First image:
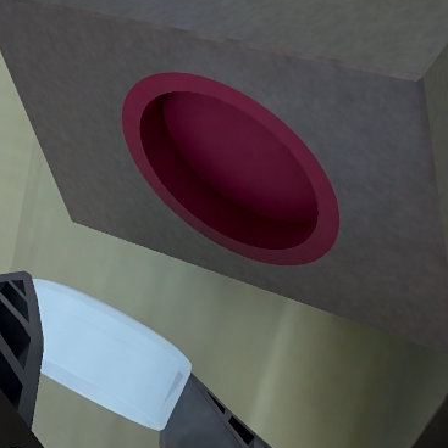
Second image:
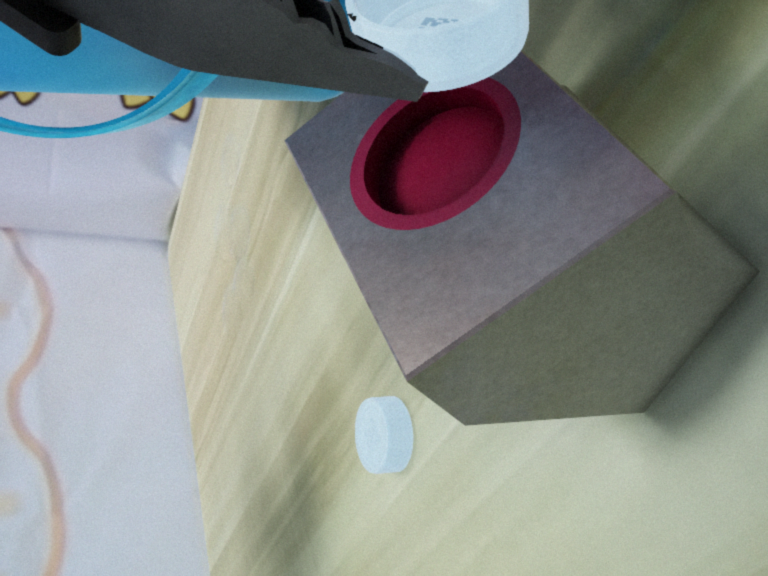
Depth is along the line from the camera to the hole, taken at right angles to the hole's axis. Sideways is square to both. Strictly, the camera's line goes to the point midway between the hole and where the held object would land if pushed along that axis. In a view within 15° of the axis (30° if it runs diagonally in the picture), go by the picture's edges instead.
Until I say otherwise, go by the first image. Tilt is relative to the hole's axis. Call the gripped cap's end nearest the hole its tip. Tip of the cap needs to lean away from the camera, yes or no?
Yes

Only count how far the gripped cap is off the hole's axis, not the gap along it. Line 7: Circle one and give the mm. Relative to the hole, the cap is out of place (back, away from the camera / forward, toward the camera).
Back, away from the camera, 16.3 mm

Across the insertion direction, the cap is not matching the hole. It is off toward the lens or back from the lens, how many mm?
Back from the lens, 16.3 mm.

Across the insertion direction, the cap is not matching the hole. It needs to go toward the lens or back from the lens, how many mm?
Toward the lens, 16.3 mm.

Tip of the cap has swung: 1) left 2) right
1

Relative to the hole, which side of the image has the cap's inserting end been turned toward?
Left

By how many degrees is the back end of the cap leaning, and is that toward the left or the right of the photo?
12°, toward the right.
